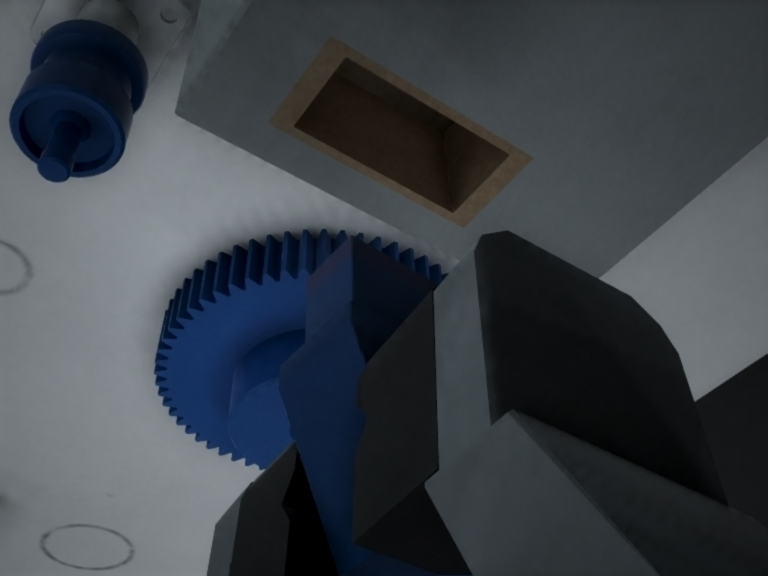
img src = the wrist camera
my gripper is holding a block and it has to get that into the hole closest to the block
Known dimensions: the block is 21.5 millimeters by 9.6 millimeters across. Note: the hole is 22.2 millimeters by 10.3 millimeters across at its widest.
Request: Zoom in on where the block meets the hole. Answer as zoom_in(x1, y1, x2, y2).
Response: zoom_in(220, 30, 640, 450)
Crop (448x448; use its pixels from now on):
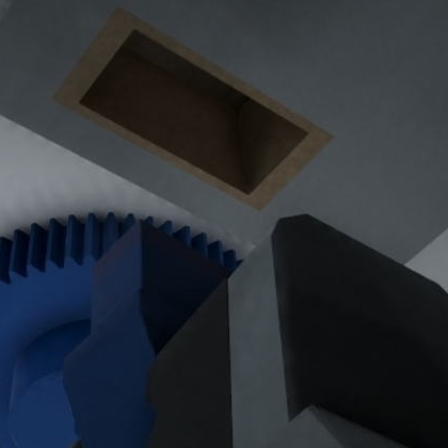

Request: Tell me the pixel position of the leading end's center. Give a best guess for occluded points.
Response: (203, 290)

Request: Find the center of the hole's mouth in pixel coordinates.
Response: (195, 118)

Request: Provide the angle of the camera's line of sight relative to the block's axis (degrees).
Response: 45

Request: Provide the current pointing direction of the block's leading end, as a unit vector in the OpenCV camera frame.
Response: [-0.04, -0.70, 0.71]

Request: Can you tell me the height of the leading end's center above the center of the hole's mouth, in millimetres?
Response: 24.7

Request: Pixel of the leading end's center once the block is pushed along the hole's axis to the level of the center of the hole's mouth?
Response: (191, 120)

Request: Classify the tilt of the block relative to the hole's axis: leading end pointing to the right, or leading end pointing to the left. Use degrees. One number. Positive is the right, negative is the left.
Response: 0

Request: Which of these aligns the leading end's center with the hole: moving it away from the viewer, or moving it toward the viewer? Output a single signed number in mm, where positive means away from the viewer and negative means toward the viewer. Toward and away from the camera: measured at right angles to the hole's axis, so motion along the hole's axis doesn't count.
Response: -0.2

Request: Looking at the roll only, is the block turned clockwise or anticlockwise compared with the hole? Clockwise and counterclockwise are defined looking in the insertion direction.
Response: Clockwise
